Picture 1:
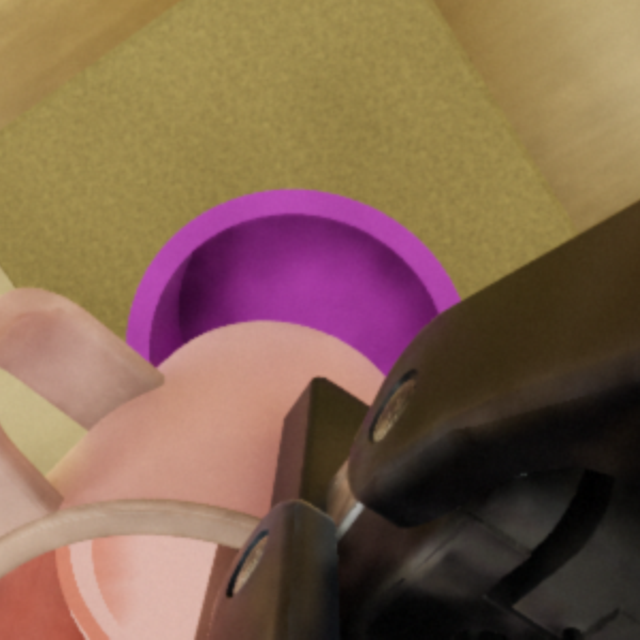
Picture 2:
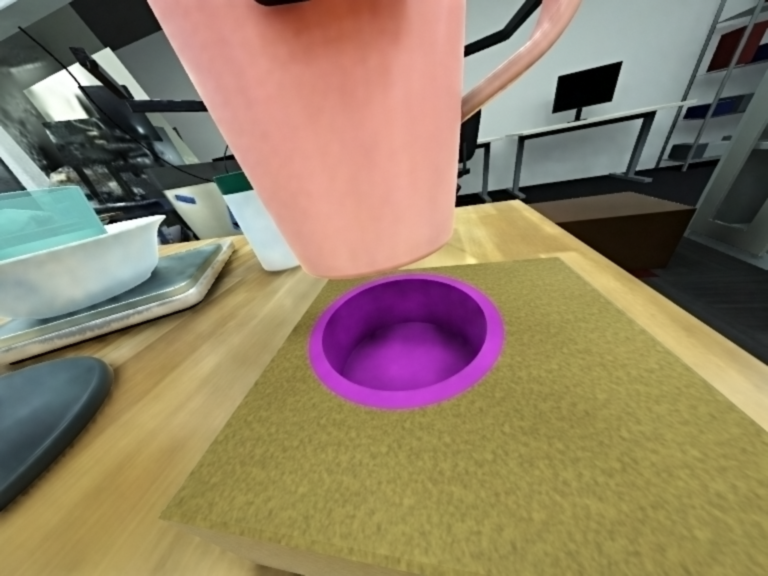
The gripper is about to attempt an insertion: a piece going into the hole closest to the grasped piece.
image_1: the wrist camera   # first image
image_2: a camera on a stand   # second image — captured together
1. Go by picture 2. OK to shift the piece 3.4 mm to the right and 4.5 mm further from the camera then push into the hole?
No. That move goes the wrong way. Swing the piece's tail end 3° to the right and 5° nearer to the camera, pivoting on its leading end. Shift the piece 3.4 mm to the right and 4.5 mm nearer to the camera. Then slide it straight in.
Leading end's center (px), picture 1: x=275, y=445
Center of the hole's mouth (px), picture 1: x=295, y=360
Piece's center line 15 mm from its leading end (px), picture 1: x=260, y=495
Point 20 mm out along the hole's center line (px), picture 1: x=283, y=400
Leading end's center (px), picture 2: x=377, y=248
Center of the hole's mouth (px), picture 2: x=400, y=318
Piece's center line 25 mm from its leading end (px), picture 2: x=356, y=162
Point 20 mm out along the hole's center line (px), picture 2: x=392, y=270
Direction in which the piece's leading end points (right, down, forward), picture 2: [0.22, 0.88, 0.43]
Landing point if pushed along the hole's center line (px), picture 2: x=389, y=312
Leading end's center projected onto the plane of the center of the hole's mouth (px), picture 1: x=292, y=387
